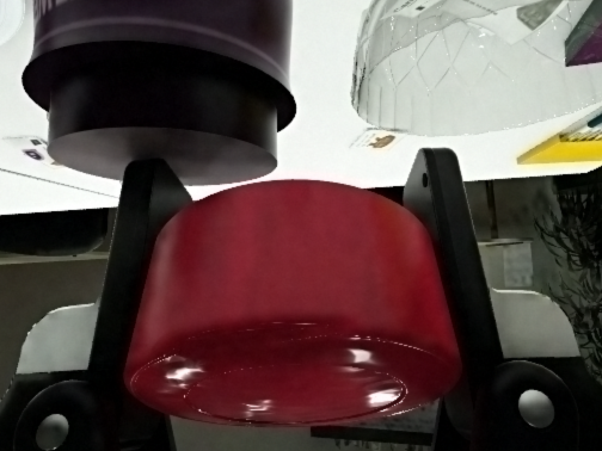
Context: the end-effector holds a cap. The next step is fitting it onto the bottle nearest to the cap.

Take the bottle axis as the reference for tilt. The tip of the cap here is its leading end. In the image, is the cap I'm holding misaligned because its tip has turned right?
Yes
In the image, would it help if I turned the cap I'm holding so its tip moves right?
No
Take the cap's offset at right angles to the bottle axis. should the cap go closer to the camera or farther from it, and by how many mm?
farther from the camera, 8.2 mm
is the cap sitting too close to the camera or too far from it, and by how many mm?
too close to the camera, 8.2 mm
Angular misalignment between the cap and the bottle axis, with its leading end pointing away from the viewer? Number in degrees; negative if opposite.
30
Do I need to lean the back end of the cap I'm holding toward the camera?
No.
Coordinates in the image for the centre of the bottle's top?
(172, 164)
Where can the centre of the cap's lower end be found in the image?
(295, 270)
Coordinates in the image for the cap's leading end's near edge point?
(327, 178)
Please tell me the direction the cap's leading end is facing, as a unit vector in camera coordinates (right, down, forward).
[-0.04, -0.78, 0.63]
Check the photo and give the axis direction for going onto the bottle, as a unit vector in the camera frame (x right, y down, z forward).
[-0.03, -0.99, 0.14]
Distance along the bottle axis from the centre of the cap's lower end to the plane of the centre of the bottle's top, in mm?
21.8 mm
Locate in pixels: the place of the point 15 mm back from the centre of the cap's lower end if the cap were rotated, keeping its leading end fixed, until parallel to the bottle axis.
(297, 354)
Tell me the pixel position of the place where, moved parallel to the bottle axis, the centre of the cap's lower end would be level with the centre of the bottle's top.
(292, 155)
